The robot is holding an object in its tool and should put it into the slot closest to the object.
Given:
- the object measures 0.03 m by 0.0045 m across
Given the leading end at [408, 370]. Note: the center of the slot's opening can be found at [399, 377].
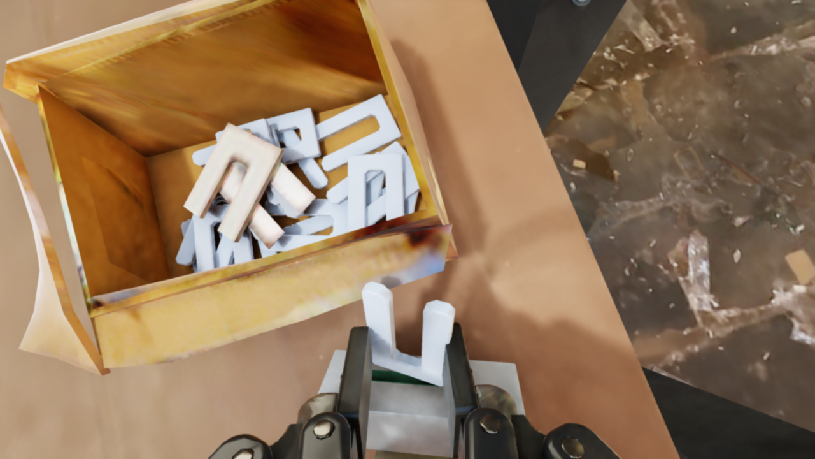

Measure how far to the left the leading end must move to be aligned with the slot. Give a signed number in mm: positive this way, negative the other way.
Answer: 3.7
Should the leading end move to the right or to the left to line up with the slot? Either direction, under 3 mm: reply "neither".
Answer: Left
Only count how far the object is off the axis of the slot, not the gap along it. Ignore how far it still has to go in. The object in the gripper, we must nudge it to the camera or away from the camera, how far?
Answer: Away from the camera, 6.0 mm.
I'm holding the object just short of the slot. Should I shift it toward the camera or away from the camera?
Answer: I should shift it away from the camera.
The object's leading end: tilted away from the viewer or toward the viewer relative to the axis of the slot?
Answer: Away
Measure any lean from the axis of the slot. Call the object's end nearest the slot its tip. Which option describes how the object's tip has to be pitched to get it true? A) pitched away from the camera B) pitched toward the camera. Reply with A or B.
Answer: B
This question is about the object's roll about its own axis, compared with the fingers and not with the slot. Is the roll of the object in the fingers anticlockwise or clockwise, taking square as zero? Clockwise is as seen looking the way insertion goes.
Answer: Clockwise
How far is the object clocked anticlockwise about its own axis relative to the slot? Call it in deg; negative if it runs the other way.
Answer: -13
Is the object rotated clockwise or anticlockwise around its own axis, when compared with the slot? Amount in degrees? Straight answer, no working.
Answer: 13° clockwise
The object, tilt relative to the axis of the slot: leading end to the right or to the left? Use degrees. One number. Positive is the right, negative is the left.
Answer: 1
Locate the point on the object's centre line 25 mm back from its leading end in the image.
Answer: [408, 338]
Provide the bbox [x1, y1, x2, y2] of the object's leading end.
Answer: [372, 354, 446, 388]
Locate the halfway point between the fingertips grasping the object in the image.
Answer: [405, 342]
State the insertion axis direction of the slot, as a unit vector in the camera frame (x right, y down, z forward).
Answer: [0.01, 0.90, 0.43]
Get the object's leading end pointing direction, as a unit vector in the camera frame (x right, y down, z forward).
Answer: [0.01, 0.72, 0.70]
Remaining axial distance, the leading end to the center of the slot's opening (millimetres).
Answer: 10.1 mm
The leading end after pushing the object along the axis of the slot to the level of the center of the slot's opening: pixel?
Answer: [408, 388]
